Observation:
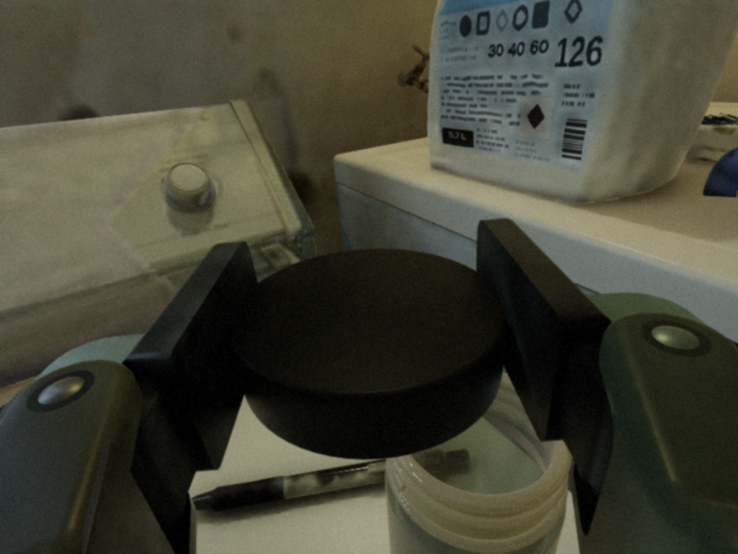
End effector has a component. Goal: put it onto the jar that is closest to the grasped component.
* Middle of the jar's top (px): (475, 421)
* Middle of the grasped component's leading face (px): (370, 354)
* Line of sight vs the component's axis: 51°
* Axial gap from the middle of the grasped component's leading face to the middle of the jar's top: 27.4 mm
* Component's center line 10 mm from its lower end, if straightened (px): (366, 314)
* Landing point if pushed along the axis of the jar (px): (379, 445)
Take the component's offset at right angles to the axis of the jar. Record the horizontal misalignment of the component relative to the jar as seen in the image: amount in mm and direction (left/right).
23.2 mm left
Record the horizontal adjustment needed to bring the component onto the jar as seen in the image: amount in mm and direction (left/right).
23.2 mm right
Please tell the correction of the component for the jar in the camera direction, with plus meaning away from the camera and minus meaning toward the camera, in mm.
+8.5 mm
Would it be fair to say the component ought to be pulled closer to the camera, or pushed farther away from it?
pushed
